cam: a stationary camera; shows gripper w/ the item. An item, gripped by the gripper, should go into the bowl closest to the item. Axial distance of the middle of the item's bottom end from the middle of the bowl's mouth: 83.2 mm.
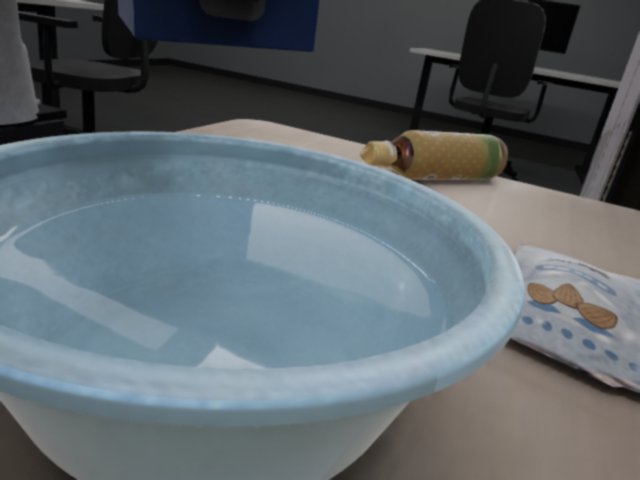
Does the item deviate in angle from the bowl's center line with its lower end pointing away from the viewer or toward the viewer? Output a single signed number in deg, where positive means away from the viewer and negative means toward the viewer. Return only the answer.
+4

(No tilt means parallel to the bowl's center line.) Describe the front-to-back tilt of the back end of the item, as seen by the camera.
Leaning toward the camera

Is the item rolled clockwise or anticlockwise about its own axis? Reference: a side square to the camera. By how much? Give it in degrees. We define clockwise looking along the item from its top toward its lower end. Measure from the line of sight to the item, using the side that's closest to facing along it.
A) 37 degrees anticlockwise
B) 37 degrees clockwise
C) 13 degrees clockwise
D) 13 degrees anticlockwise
D

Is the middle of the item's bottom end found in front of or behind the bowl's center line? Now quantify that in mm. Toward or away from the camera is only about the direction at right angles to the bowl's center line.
behind, 10.4 mm

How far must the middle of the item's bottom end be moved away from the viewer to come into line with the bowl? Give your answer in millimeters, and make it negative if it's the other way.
-10.4
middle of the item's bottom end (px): (211, 33)
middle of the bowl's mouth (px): (229, 230)
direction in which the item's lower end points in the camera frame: [-0.13, 0.88, 0.46]
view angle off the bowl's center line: 67 degrees
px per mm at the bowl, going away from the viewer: 0.9
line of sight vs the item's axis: 83 degrees
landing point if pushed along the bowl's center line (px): (199, 219)
